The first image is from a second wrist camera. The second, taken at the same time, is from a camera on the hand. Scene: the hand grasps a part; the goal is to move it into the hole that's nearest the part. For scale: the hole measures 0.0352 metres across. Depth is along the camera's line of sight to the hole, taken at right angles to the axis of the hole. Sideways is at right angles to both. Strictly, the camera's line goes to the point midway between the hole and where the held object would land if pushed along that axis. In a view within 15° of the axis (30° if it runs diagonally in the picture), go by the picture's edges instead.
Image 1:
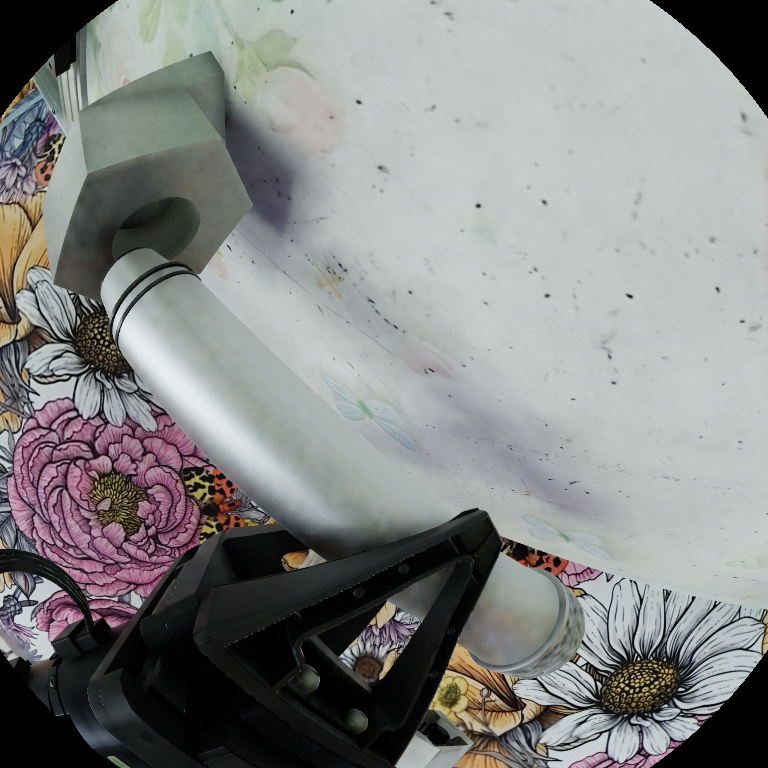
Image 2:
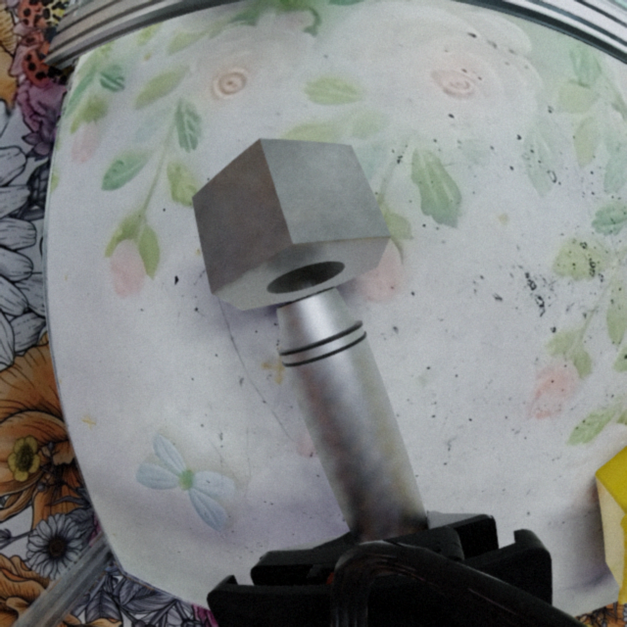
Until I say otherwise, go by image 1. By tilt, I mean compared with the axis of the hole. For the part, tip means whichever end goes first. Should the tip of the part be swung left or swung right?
It should be swung right.

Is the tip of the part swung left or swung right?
It's swung left.

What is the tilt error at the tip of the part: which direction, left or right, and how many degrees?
Left, 12°

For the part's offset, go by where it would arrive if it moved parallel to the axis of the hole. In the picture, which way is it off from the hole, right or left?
left

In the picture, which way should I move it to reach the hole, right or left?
right
